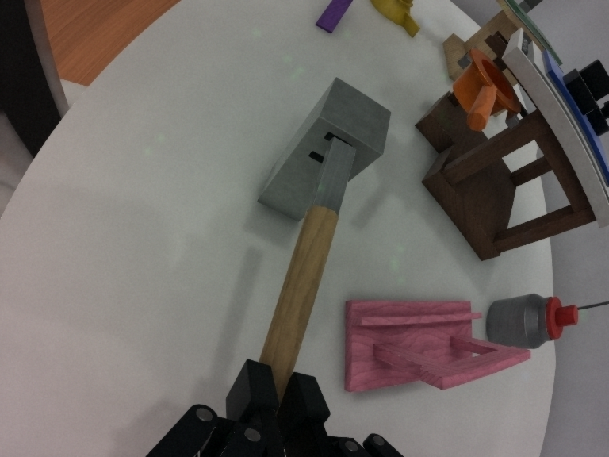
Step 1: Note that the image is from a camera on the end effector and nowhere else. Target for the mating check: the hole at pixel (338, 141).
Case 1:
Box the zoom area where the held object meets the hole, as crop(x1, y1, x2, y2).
crop(280, 70, 440, 230)
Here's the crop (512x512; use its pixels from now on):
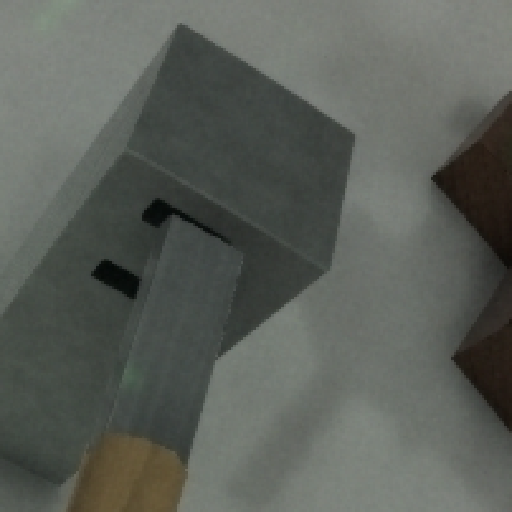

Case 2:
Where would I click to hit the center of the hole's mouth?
(186,229)

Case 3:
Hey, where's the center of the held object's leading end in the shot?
(202,238)

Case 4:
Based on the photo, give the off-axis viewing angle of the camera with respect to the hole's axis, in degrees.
47 degrees

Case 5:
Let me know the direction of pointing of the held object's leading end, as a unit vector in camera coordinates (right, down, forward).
[0.29, -0.91, 0.29]

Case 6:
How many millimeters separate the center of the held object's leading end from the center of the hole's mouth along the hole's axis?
6.9 mm

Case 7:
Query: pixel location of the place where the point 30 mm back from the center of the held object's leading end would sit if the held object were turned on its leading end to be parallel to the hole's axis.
(132,454)

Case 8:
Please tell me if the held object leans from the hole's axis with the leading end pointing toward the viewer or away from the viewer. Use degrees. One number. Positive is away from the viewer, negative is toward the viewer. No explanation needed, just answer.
-8

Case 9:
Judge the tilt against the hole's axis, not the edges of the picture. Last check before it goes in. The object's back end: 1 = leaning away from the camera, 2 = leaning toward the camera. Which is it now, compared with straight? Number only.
1

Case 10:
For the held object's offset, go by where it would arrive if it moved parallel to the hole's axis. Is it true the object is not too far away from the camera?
Yes

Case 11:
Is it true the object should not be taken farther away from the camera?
No

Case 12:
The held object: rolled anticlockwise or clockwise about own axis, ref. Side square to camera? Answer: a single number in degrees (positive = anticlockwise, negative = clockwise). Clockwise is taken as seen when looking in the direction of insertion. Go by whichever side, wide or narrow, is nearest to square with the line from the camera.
-22
